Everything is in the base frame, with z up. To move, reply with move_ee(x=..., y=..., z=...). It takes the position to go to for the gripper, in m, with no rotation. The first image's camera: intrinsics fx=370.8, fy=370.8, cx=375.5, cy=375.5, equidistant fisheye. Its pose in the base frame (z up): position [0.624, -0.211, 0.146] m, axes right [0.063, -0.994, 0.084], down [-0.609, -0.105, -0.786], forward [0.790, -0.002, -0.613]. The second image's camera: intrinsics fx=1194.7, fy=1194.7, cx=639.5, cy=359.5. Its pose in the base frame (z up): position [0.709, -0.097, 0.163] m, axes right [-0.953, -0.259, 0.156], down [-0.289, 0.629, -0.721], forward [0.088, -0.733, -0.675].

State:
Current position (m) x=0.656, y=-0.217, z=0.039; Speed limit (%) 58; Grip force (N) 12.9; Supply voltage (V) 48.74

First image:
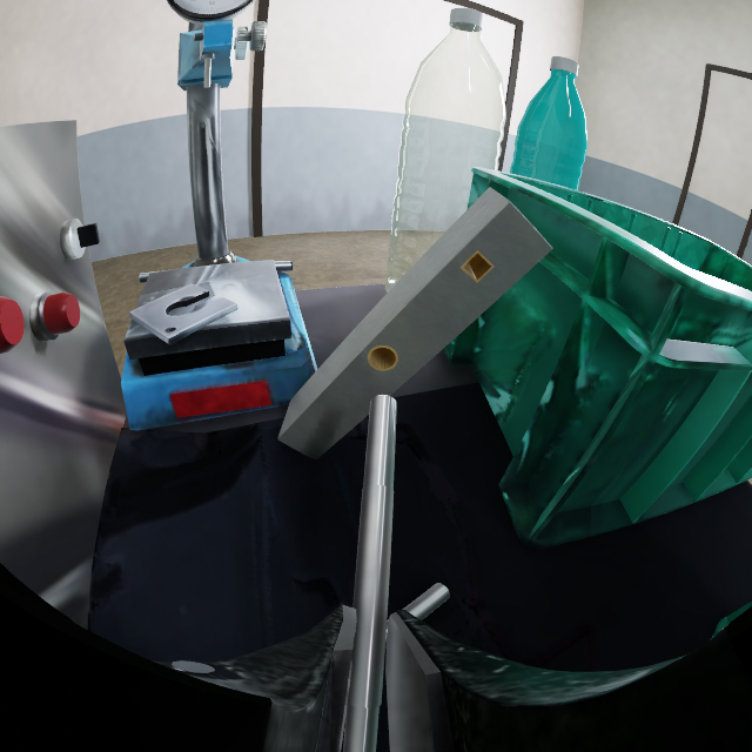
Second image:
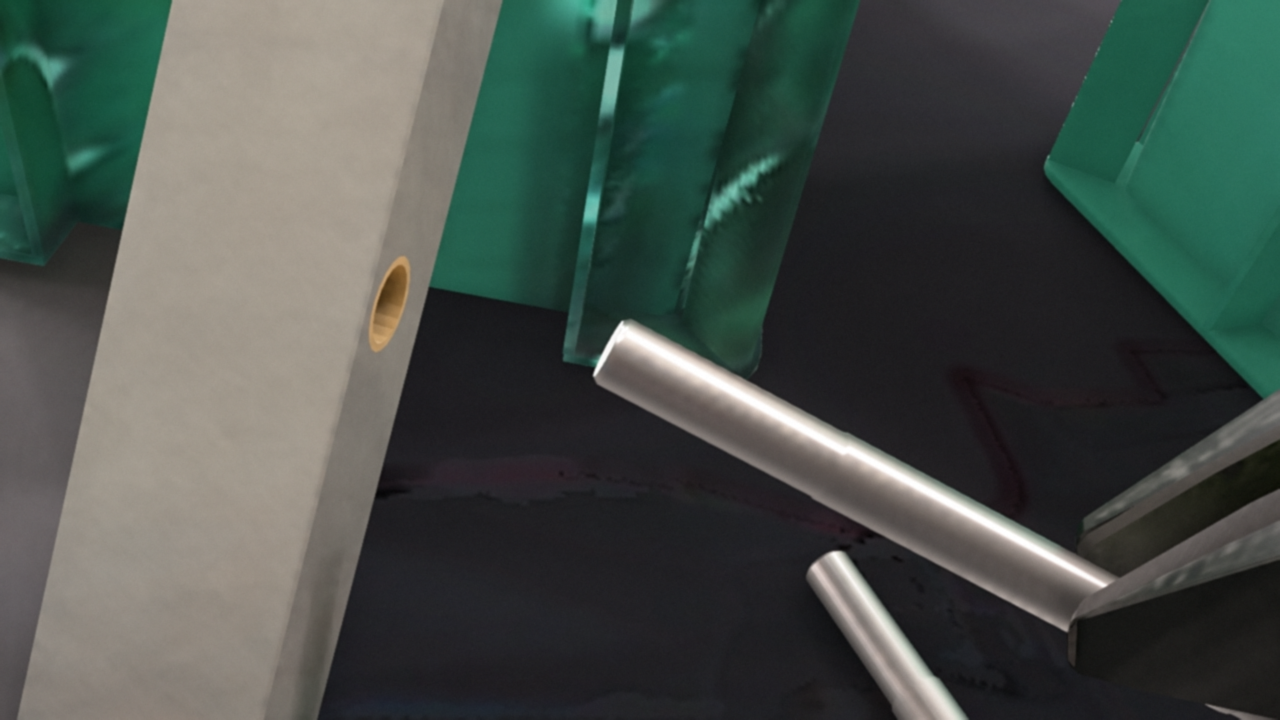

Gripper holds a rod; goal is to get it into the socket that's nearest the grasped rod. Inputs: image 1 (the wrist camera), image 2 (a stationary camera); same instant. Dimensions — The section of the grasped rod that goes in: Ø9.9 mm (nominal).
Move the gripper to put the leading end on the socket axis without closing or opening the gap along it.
move_ee(x=0.656, y=-0.215, z=0.037)

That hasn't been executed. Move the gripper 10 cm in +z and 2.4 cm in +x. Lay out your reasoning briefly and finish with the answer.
Now at x=0.656, y=-0.217, z=0.039
Move by x=0.024, y=0.000, z=0.100
x: 0.656 + 0.024 = 0.680
y: -0.217 + 0.000 = -0.217
z: 0.039 + 0.100 = 0.139
Answer: move_ee(x=0.680, y=-0.217, z=0.139)

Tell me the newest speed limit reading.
58%
